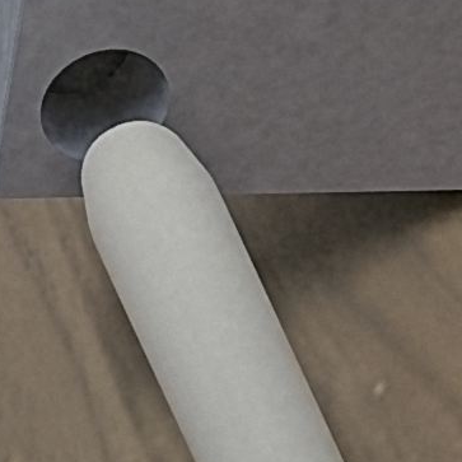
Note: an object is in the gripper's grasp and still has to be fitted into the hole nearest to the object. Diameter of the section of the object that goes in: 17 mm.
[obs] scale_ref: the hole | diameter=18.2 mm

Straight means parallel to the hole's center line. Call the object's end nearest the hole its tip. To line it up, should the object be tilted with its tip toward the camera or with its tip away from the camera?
Tilt it 6° with its tip toward the camera.
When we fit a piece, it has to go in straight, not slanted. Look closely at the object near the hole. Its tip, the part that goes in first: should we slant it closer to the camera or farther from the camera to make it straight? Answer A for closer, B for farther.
A
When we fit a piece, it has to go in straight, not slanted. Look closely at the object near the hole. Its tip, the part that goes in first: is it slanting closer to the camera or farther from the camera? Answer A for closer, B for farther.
B
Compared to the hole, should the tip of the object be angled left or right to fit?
Left.
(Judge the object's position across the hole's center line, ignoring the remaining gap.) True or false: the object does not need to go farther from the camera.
True
